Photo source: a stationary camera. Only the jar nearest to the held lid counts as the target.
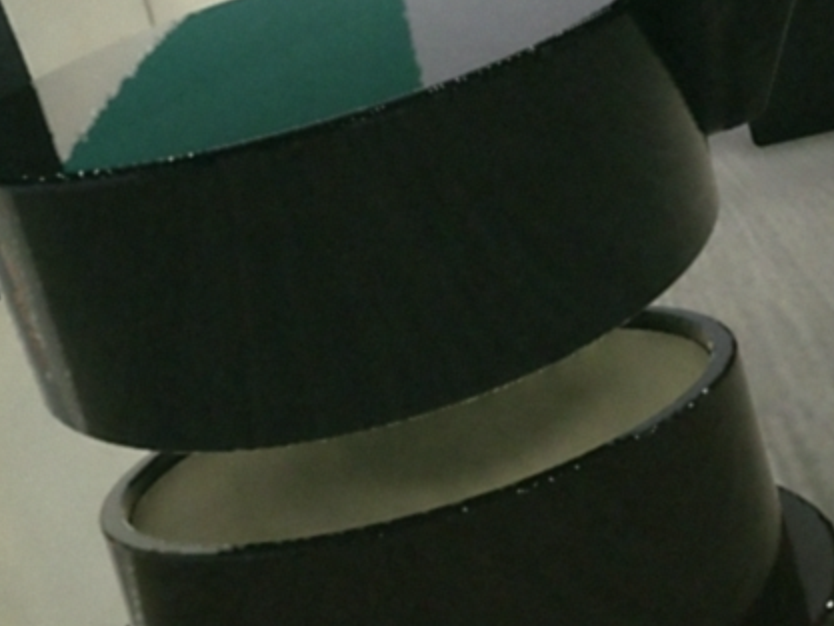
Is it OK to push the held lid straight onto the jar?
No. Swing the held lid's top 13 deg to the far side, pivoting on its leading end. Move the held lid 5 mm to the near side. Then guide it straight on.
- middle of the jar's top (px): (412, 408)
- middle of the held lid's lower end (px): (371, 261)
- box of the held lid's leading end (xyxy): [36, 130, 720, 455]
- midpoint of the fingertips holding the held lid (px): (354, 223)
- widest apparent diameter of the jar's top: 668 px
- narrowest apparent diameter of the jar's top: 178 px
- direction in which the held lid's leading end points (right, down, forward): [0.26, 0.92, 0.29]
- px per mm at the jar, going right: 16.2
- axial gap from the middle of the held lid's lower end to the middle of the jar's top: 9 mm
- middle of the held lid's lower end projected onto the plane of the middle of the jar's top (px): (407, 387)
